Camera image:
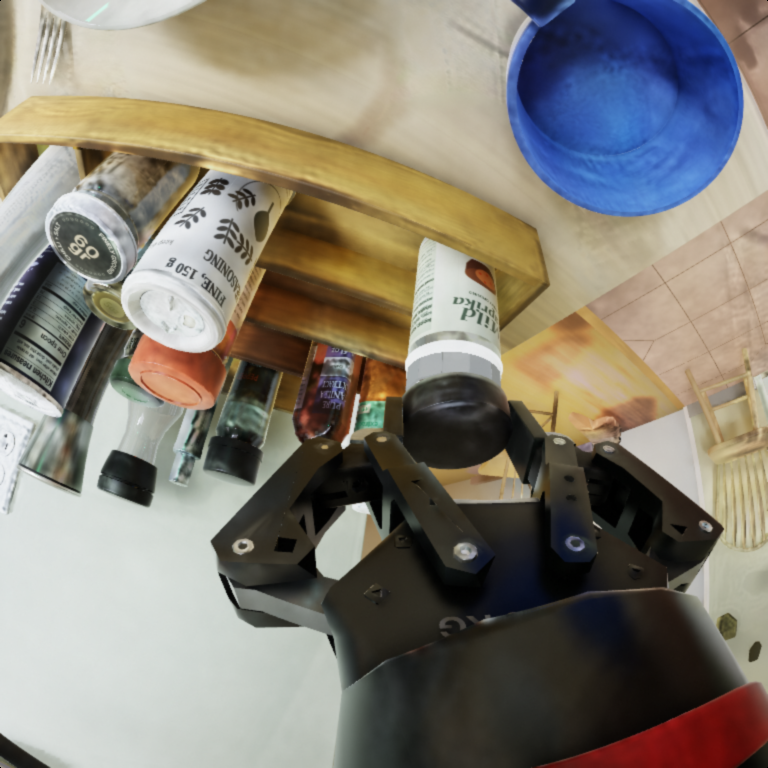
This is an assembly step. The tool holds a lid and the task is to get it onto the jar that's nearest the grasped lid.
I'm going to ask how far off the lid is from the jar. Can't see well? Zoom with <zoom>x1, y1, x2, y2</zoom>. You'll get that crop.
<zoom>360, 290, 520, 450</zoom>
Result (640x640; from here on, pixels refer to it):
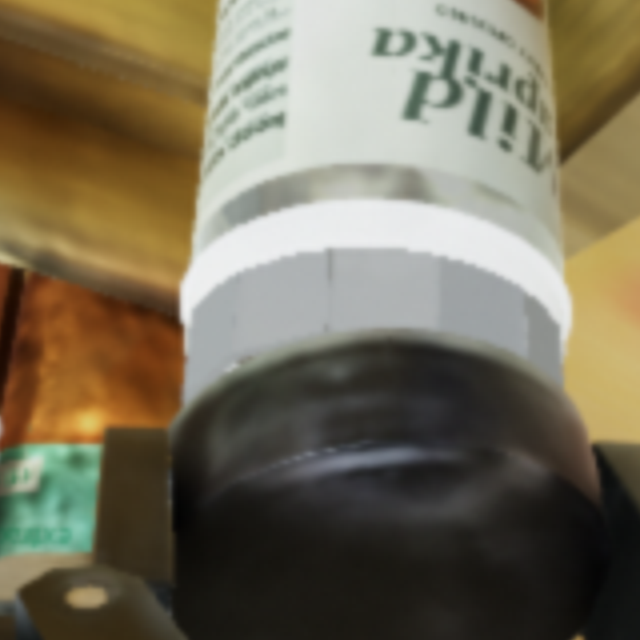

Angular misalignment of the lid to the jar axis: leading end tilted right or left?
left

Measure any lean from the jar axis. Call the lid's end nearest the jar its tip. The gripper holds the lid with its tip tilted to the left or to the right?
The tip is tilted to the left.

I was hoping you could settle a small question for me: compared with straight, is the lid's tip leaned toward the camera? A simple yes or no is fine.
No

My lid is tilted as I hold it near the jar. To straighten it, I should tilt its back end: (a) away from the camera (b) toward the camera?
a

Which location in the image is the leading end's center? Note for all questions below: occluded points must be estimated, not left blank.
[371, 487]

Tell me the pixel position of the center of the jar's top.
[371, 431]

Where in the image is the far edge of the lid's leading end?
[371, 616]

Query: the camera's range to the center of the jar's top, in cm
17.7 cm

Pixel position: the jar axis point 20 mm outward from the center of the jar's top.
[364, 589]

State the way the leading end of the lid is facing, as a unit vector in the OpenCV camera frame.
[0.04, -0.71, 0.70]

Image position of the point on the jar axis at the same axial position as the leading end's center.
[369, 488]

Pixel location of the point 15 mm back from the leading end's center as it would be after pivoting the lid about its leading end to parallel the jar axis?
[365, 609]

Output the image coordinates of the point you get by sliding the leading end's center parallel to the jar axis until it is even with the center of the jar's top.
[374, 429]
